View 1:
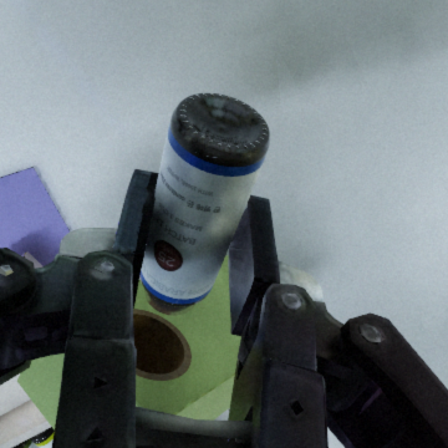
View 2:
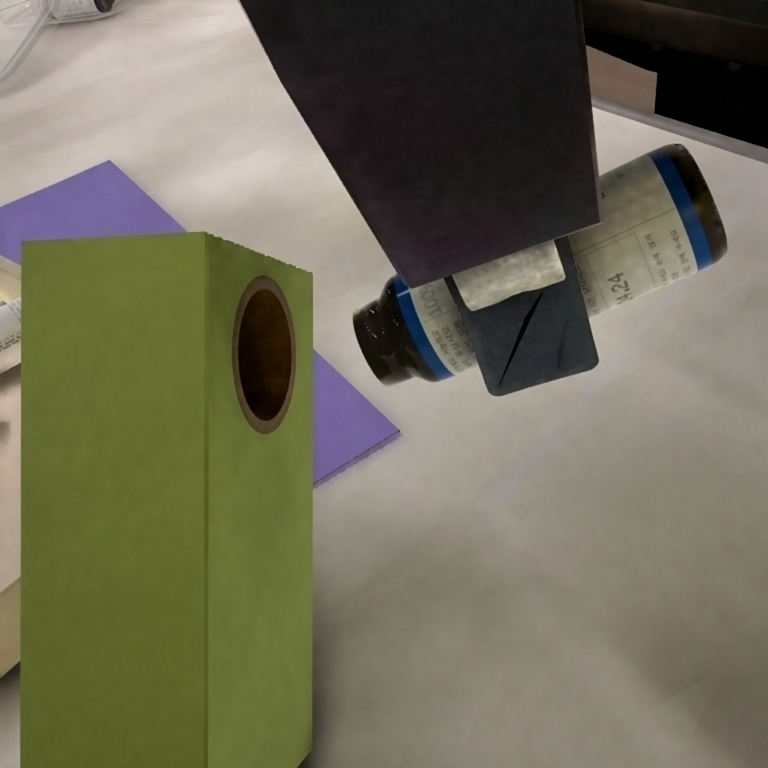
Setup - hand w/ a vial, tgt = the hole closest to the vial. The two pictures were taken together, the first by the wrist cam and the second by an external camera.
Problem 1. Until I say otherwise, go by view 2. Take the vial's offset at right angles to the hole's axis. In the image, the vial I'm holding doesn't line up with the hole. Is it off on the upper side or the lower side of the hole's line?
upper

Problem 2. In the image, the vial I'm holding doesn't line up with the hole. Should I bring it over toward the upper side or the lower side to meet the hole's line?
lower

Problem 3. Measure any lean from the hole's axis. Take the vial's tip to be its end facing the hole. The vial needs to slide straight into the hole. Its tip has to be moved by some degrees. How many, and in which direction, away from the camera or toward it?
2 degrees, toward the camera.

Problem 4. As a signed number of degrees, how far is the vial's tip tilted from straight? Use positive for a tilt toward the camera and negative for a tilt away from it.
-2°

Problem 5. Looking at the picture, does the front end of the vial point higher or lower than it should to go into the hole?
lower

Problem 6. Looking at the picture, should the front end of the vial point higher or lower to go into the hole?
higher

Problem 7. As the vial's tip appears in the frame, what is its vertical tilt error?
Tip tilted down

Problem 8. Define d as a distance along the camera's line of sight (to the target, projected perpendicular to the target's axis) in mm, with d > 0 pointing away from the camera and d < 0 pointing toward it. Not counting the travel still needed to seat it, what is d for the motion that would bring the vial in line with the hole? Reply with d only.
-1.1

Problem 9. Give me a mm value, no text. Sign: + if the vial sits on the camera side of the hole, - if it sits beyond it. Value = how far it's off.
-1.1
